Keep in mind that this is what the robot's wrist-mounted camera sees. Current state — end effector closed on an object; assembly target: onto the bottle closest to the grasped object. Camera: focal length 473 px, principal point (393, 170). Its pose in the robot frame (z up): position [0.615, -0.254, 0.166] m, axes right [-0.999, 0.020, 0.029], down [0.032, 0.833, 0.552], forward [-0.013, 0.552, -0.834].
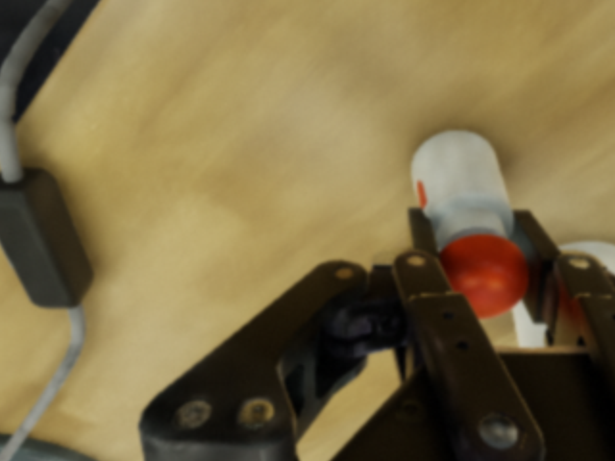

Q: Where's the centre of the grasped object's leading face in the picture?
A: (477, 269)

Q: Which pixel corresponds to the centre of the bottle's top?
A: (474, 253)

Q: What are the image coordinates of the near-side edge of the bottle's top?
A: (468, 227)

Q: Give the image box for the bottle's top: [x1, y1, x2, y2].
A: [440, 226, 509, 277]

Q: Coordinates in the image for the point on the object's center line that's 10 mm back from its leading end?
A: (483, 293)

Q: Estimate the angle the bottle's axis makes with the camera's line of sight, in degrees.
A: 44.6 deg

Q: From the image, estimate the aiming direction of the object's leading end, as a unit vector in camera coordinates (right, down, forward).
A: [-0.02, -0.55, 0.84]

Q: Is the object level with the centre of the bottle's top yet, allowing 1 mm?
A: no

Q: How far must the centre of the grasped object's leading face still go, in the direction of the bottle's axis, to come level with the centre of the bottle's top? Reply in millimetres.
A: 4 mm

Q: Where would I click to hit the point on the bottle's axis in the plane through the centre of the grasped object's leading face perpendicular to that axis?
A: (476, 262)

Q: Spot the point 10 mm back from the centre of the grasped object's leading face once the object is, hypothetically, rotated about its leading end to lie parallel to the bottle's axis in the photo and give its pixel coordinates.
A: (483, 293)

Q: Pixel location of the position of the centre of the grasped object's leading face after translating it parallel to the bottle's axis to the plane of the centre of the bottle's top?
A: (475, 260)

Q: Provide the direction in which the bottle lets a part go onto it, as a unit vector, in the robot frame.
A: [0.00, 0.00, -1.00]

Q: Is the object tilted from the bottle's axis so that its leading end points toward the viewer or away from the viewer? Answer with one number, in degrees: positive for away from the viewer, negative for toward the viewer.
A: 0.6

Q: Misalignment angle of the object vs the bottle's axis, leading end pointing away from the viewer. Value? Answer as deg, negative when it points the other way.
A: 0.6

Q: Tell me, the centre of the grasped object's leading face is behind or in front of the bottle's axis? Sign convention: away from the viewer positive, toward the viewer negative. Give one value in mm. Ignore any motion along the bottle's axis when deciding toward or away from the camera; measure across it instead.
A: 3

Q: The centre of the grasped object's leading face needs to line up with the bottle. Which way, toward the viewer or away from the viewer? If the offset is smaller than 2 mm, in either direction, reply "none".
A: toward

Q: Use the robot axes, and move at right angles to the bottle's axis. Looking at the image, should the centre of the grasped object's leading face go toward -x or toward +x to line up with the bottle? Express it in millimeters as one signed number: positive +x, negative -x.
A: 0

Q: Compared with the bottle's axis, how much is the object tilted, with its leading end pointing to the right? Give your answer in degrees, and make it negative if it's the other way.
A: 0.6

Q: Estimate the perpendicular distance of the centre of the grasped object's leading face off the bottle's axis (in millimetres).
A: 3 mm
